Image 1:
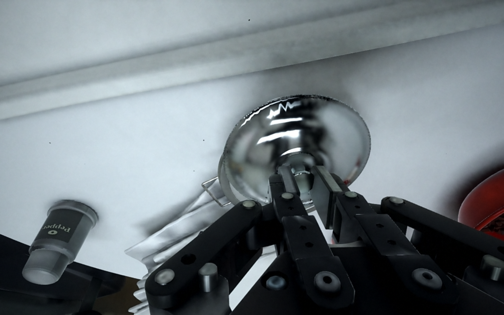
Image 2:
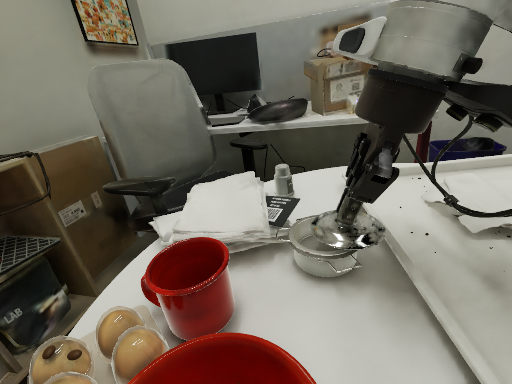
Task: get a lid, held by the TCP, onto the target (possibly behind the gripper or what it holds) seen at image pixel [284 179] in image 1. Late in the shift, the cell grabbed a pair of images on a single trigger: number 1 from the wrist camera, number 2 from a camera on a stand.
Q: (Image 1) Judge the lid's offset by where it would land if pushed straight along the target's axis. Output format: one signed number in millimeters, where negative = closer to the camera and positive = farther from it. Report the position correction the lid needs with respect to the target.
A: 27
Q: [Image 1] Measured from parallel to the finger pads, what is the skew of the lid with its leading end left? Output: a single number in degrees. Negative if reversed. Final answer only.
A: 0.5
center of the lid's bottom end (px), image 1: (296, 160)
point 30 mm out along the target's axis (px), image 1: (290, 211)
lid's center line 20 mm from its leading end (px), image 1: (301, 181)
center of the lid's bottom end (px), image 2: (345, 227)
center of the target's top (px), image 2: (323, 232)
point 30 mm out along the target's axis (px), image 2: (323, 213)
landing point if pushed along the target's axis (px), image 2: (345, 234)
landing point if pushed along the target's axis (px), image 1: (293, 150)
